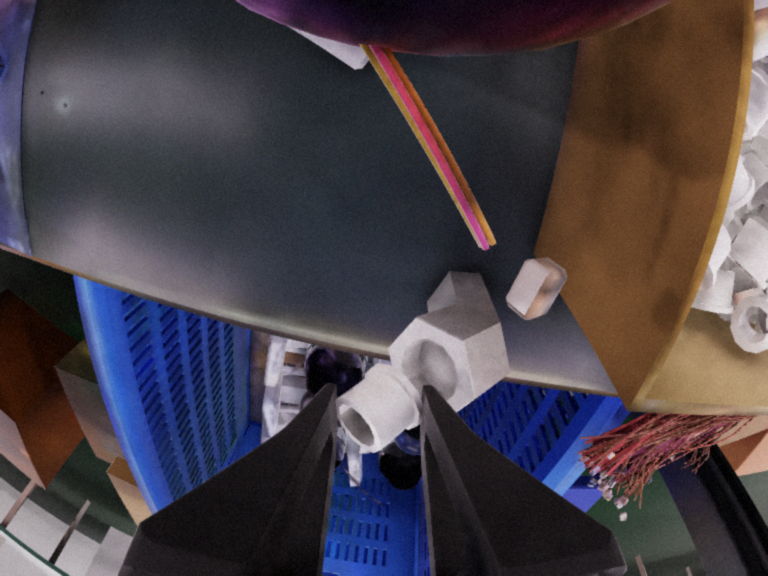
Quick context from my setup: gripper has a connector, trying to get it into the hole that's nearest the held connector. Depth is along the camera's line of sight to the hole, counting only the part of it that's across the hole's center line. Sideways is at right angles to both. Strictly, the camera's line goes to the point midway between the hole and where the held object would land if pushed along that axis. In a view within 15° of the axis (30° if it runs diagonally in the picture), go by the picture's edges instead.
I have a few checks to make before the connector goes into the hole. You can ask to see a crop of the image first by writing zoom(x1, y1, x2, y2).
zoom(330, 310, 500, 480)
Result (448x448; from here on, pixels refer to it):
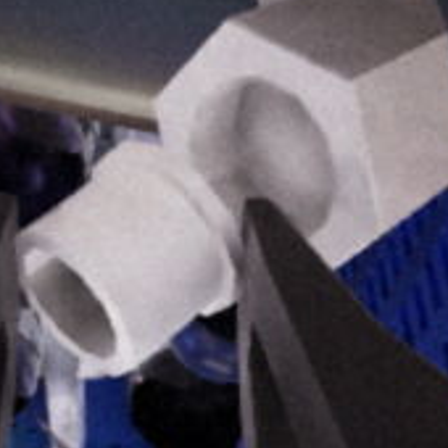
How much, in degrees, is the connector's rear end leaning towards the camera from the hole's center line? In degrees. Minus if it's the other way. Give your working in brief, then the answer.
If it were straight, the connector would be seen about 48° from end-on
It's seen about 60° from end-on
Its rear end leans 60 - 48 = 12° further from the camera, so its leading end points nearer to the camera
Final answer: -12
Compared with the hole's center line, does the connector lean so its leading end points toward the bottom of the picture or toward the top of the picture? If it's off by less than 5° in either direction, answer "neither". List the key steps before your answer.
Leading end at [173, 224]
10 mm back along its center line: [115, 270]
If it were straight, that would be at [115, 253]
The difference has a component of 14.9 px toward the bottom of the picture
At about 8.61 px/mm, that's 14.9 / 8.61 = 1.7 mm
Its rear end leans asin(1.7 / 10) = 10° that way, so its leading end points toward the top of the picture
Final answer: Up
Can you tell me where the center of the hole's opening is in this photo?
[258, 163]
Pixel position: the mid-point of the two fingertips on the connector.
[130, 235]
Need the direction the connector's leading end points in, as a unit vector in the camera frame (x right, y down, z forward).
[0.70, -0.38, 0.61]
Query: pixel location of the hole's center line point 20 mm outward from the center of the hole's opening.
[157, 214]
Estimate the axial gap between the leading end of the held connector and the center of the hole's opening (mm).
18.3 mm
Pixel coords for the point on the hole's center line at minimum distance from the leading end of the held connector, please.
[167, 209]
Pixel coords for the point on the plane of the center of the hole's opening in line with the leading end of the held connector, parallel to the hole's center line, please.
[264, 177]
